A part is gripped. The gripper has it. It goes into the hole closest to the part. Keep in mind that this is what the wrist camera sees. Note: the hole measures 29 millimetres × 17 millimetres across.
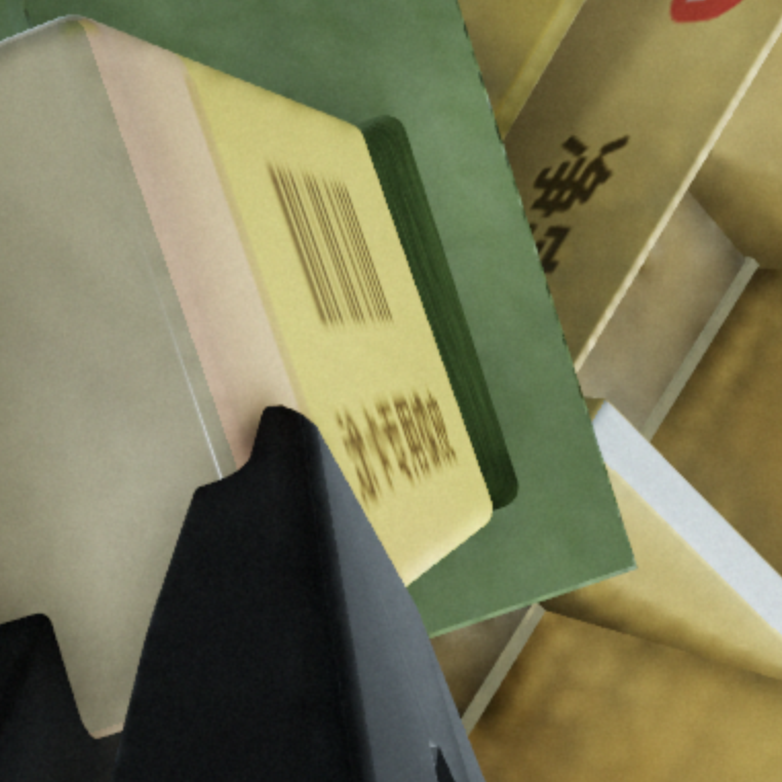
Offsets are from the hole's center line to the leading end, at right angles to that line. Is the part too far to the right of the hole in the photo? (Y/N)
N

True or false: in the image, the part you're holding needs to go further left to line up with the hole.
False

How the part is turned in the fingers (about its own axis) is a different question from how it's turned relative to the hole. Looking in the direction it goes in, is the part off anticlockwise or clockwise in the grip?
anticlockwise

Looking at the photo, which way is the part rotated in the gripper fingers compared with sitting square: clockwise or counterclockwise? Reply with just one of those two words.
counterclockwise

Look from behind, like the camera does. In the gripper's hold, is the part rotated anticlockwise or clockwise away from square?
It's rotated anticlockwise by 2 degrees.

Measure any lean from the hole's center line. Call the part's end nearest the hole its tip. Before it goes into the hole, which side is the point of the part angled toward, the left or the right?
It's angled toward the right.

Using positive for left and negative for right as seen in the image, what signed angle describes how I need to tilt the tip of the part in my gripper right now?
15°

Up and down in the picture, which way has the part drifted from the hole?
Down

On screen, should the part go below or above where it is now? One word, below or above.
above

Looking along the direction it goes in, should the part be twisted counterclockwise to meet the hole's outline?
No.

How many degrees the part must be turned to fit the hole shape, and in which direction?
2° clockwise
